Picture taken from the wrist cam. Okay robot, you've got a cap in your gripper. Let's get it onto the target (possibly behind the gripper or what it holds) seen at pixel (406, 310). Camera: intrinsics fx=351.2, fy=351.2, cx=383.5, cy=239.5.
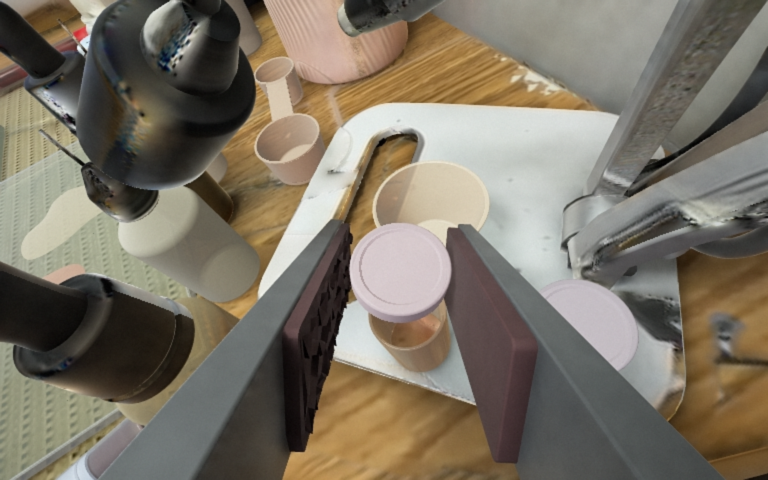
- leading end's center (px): (399,275)
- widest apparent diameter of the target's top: 80 px
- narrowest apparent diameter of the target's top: 75 px
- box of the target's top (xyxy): [367, 274, 446, 350]
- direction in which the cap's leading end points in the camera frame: [0.00, 0.48, 0.88]
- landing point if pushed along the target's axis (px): (407,296)
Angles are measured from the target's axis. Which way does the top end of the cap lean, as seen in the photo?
Right
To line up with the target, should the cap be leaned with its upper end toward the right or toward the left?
Its upper end should be leaned toward the left.
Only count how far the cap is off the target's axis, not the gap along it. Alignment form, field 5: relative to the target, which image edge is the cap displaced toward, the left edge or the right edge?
Right edge
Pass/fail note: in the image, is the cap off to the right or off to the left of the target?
Off to the right
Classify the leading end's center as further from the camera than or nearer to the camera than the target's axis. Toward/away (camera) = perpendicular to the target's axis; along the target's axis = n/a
further
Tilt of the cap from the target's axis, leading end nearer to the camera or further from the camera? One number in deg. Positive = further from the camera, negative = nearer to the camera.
6
